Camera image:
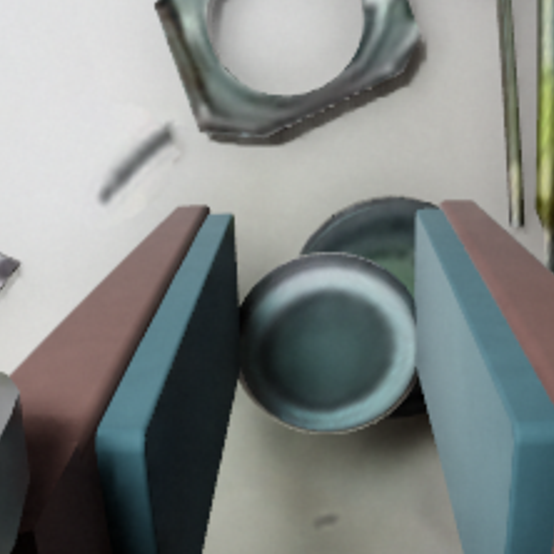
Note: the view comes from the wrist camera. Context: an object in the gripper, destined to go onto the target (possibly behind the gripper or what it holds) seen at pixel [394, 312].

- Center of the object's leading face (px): (328, 342)
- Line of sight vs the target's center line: 12.1°
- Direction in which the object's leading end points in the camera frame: [-0.02, -0.34, 0.94]
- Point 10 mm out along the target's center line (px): (399, 326)
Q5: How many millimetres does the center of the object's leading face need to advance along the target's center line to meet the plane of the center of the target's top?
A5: Hard to tell from nearly end-on: about 16 to 30 mm. A side view would settle it.
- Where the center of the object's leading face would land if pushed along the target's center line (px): (327, 312)
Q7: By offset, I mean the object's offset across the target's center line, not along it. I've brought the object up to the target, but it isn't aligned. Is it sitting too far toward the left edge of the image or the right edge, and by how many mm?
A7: The left edge, 9.7 mm
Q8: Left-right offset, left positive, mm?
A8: 9.7 mm
